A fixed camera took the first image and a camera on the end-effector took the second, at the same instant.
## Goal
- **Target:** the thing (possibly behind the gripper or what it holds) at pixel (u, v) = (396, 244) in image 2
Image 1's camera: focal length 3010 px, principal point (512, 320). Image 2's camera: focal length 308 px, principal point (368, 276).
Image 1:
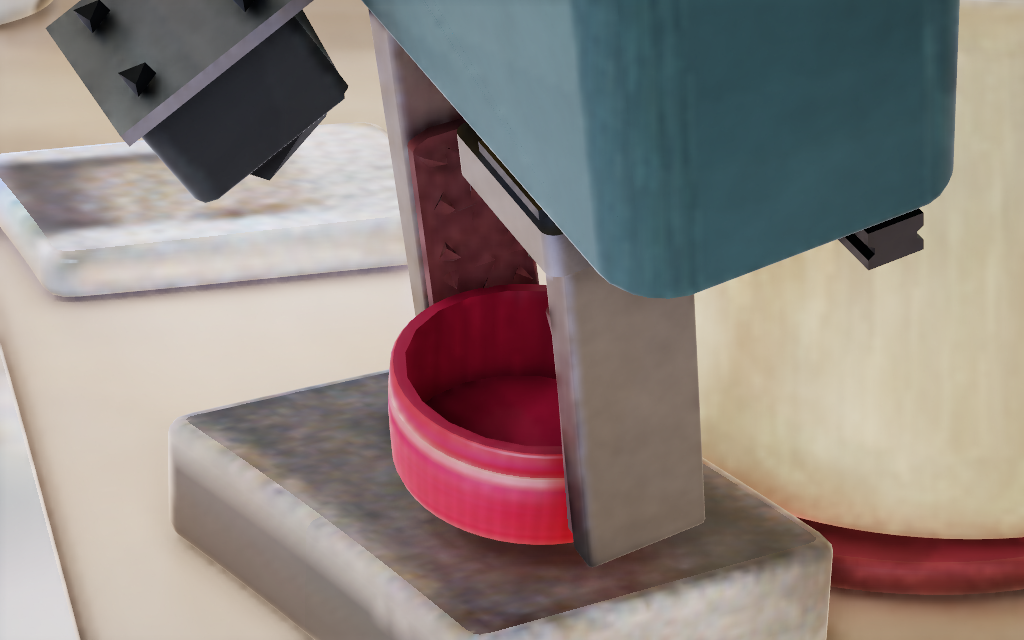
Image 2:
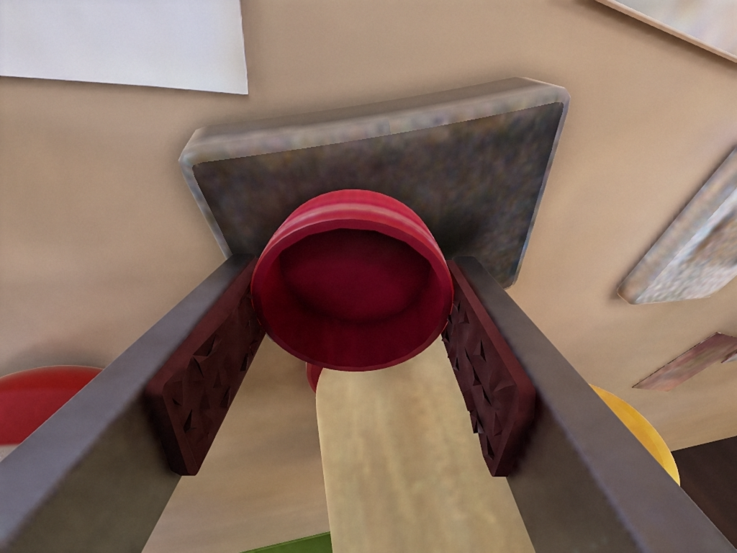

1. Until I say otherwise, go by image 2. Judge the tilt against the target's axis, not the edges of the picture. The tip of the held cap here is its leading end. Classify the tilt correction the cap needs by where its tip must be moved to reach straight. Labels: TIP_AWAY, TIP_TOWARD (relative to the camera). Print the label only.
TIP_TOWARD
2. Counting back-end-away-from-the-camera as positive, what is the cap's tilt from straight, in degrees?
-9 degrees
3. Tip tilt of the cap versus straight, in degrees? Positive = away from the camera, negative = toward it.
+9°
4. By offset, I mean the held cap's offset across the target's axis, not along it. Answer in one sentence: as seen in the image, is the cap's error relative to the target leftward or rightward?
Its error is leftward.
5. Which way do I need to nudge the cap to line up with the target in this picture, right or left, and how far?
Right, 11.7 mm
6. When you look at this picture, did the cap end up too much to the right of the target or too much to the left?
left
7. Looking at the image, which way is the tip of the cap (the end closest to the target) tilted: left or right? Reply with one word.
right
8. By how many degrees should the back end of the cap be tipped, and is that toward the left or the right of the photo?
11°, toward the right.
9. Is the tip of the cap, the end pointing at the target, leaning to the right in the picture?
Yes
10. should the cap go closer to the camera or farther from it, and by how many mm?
farther from the camera, 5.4 mm
